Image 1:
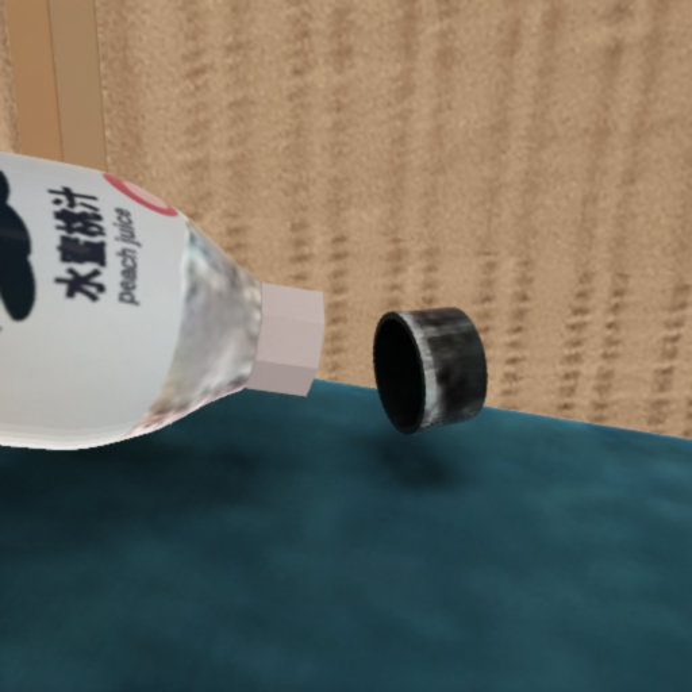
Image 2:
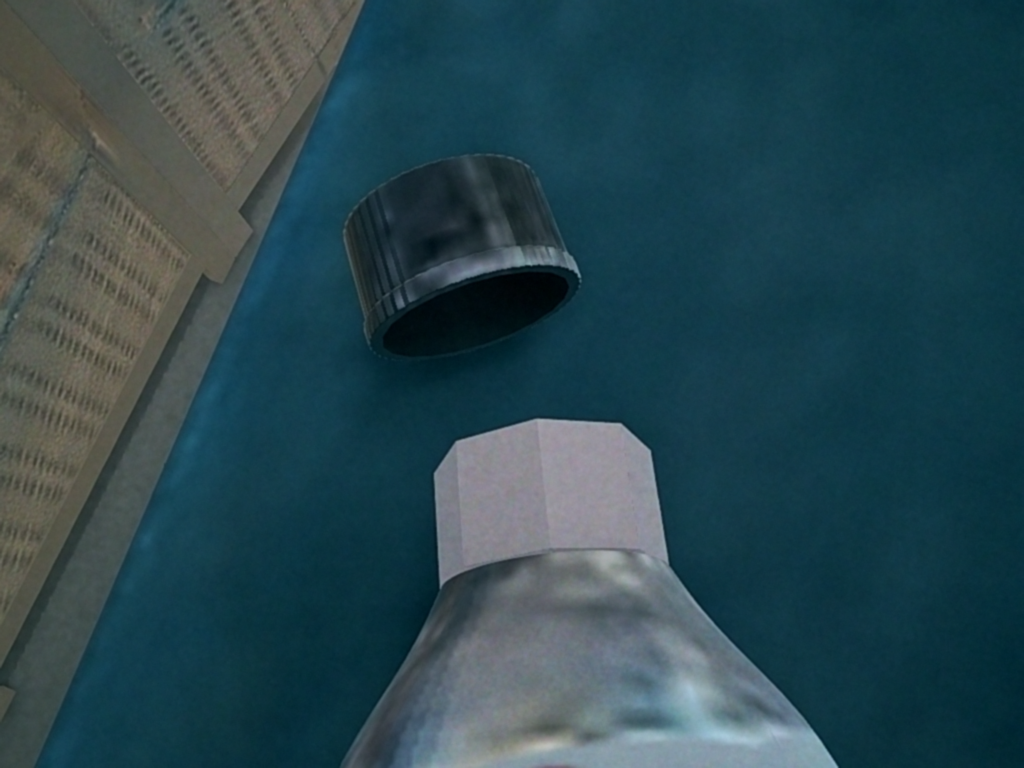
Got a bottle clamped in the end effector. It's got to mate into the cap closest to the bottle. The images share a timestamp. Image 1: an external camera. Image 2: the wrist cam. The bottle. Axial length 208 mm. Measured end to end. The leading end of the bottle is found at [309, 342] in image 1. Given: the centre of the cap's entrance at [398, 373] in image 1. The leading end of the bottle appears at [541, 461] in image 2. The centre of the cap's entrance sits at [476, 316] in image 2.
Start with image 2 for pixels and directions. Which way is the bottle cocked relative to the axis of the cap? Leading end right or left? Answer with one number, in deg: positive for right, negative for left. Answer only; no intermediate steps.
12
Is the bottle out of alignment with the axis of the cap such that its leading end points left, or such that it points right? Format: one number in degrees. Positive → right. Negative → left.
12
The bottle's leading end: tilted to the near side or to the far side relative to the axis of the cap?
far side
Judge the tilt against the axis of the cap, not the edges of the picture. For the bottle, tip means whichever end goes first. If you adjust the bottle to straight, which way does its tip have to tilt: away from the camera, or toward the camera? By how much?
Toward the camera, 12 degrees
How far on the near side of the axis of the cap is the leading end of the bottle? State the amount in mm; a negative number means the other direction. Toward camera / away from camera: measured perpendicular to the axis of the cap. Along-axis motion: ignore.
14.0
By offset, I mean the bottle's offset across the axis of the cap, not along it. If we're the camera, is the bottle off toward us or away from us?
toward us
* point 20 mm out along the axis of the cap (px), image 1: [328, 384]
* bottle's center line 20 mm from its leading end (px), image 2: [558, 616]
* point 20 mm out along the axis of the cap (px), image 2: [518, 440]
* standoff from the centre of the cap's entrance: 26.2 mm
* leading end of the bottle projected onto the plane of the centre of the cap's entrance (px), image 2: [480, 280]
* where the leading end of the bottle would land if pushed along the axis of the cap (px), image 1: [404, 328]
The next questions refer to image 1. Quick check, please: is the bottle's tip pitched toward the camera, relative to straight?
Yes
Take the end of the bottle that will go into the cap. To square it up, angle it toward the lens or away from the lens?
Away from the lens
